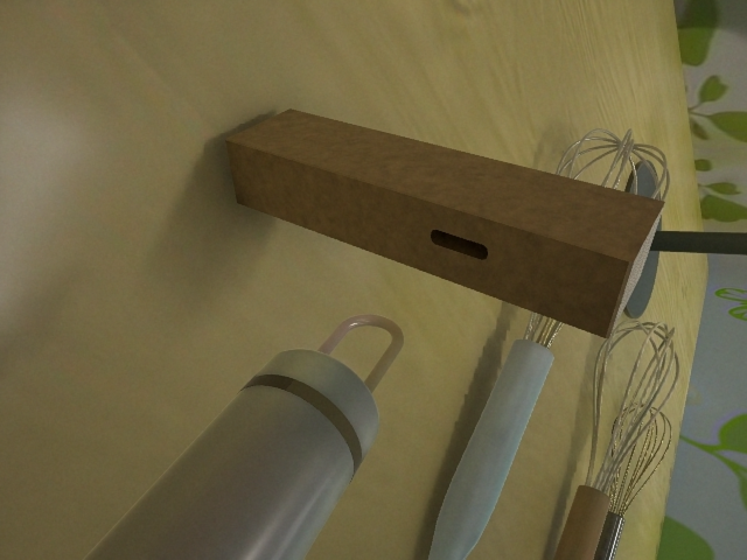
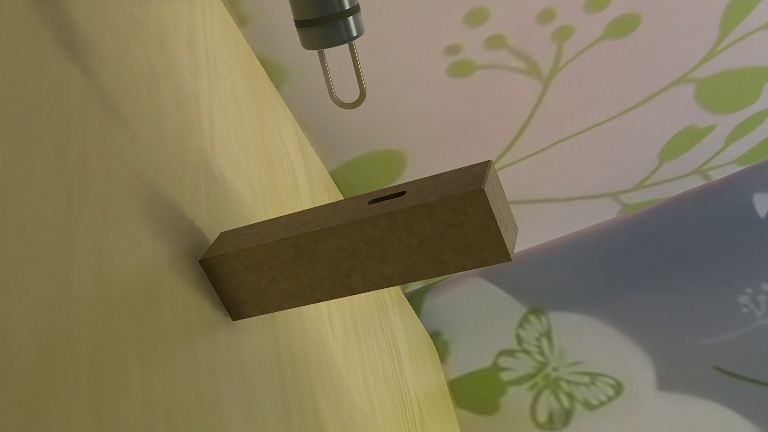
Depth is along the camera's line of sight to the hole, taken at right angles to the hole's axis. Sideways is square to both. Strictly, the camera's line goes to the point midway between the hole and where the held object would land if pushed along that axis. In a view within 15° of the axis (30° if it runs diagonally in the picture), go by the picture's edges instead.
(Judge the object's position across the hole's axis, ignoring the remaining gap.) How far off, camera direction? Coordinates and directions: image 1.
1.7 mm too close to the camera.
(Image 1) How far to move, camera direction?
1.7 mm away from the camera.
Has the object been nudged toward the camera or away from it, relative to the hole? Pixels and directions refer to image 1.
Toward it
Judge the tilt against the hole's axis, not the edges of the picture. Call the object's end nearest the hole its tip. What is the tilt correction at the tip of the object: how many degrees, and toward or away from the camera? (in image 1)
7° toward the camera
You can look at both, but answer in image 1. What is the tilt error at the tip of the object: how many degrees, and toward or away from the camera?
7° away from the camera
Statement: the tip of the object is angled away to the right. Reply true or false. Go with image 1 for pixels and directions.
false
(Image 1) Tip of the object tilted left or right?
Left
